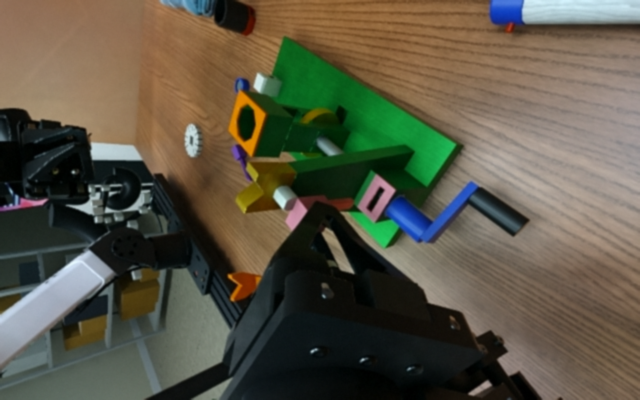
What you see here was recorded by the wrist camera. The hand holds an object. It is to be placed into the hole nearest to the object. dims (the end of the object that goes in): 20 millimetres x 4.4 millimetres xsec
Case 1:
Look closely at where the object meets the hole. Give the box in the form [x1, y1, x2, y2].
[240, 140, 390, 290]
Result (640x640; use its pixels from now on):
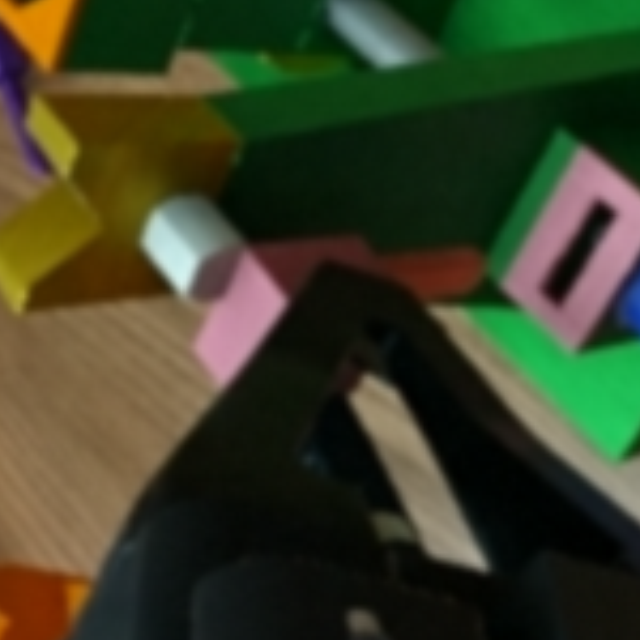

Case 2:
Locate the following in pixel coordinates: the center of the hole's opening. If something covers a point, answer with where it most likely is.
(576, 251)

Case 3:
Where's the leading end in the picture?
(459, 300)

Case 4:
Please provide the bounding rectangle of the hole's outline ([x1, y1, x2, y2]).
[539, 194, 616, 307]

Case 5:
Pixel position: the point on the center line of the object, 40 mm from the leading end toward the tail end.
(269, 327)

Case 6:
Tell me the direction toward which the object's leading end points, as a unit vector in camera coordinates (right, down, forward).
[0.73, -0.07, 0.68]

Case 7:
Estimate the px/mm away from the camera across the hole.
4.7

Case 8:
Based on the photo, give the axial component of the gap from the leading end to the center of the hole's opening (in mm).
30.0 mm

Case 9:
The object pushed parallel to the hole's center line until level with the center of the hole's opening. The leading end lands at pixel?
(569, 283)

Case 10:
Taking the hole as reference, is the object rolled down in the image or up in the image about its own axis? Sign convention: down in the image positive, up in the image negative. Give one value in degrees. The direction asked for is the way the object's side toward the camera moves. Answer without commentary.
+3

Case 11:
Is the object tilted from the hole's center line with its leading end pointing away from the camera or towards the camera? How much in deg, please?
towards, 1°

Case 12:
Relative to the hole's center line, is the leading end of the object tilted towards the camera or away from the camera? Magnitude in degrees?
towards, 1°

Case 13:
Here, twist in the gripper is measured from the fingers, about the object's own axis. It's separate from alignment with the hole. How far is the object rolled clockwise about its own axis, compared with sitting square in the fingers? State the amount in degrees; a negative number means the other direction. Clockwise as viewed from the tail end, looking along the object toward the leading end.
-2

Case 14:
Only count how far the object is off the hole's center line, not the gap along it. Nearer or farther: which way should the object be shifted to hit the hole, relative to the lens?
Nearer
